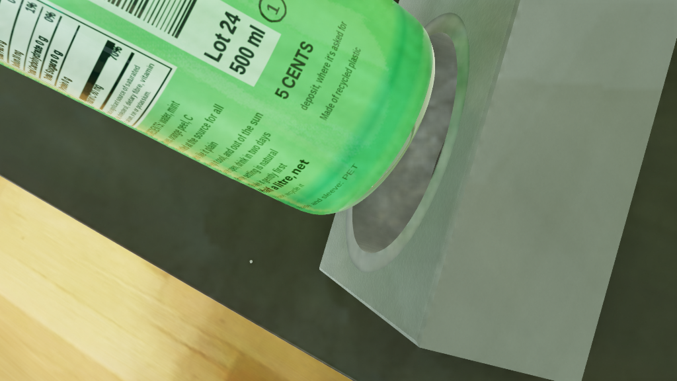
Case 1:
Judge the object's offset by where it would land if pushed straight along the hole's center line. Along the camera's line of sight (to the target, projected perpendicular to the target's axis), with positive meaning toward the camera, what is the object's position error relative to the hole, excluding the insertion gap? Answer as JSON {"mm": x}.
{"mm": -4.4}

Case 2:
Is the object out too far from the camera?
Yes

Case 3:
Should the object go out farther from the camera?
No

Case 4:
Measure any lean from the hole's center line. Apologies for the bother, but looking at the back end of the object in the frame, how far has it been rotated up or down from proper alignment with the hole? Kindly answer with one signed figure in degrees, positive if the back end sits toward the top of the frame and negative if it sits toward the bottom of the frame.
+10°

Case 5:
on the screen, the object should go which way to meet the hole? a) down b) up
a

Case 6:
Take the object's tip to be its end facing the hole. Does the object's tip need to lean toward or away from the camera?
It needs to lean toward the camera.
